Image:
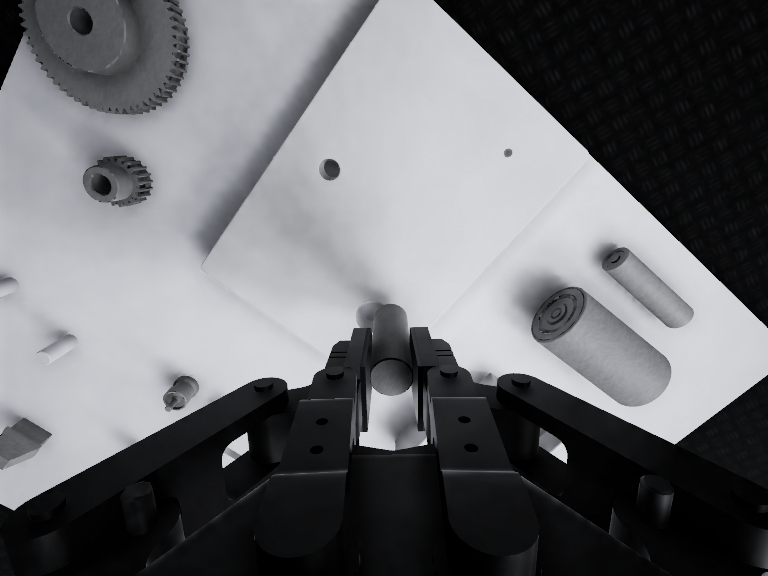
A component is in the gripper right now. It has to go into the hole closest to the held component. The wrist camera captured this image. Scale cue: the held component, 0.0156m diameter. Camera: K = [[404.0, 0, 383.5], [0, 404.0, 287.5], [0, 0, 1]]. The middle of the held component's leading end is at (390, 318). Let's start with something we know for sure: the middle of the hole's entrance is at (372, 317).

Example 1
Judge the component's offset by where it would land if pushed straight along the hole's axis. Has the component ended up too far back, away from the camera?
No
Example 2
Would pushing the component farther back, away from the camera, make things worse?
No
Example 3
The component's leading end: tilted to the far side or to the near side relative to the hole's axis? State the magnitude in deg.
near side, 0.2 deg
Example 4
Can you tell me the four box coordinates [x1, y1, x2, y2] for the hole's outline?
[355, 301, 389, 332]
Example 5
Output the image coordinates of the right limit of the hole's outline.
(389, 318)
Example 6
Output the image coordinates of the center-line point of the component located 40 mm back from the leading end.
(391, 364)
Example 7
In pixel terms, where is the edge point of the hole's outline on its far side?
(371, 332)
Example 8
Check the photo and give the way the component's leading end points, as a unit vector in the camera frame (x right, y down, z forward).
[0.01, -0.35, 0.94]
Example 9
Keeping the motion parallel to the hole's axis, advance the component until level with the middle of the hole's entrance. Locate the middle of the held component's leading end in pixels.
(390, 310)
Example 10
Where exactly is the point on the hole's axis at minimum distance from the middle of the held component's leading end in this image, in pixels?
(371, 326)
